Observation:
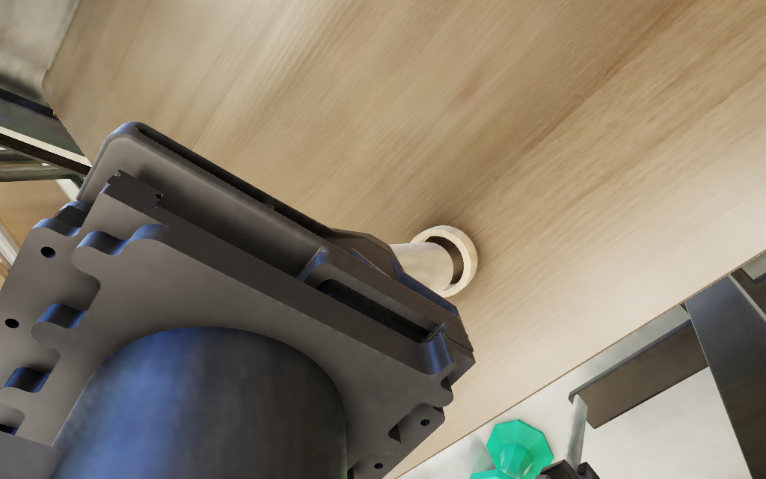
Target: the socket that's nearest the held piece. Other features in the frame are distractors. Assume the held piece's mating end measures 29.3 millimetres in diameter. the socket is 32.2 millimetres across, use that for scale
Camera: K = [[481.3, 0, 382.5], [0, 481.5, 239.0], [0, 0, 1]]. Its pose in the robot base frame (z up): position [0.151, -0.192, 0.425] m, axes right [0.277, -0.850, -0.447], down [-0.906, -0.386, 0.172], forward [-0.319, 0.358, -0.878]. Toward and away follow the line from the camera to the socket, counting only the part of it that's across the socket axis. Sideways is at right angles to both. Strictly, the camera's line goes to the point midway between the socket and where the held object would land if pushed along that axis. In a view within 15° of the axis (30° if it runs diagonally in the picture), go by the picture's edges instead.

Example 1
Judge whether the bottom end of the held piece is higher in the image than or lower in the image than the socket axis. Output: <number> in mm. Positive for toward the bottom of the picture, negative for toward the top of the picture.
-0.1
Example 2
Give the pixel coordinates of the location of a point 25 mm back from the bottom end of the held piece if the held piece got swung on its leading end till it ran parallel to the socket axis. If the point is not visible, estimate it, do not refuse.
(411, 279)
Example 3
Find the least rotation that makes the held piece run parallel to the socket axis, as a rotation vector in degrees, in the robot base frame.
[5, -7, 0]
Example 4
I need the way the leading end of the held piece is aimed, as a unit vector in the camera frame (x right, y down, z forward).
[0.48, -0.02, 0.88]
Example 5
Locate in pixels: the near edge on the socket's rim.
(459, 249)
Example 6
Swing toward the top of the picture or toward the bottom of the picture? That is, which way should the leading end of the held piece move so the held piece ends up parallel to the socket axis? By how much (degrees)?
up, 8°
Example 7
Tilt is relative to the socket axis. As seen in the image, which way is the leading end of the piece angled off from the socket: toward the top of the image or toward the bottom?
bottom
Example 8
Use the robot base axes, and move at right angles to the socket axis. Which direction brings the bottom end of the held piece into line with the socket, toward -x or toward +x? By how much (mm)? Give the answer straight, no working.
0.0 mm
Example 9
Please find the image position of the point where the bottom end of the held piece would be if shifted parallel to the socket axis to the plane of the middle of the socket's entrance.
(436, 263)
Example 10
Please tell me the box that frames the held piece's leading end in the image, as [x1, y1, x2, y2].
[405, 242, 453, 294]
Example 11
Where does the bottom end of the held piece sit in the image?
(428, 268)
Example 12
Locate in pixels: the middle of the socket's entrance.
(436, 263)
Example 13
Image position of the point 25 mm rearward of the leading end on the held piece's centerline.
(409, 272)
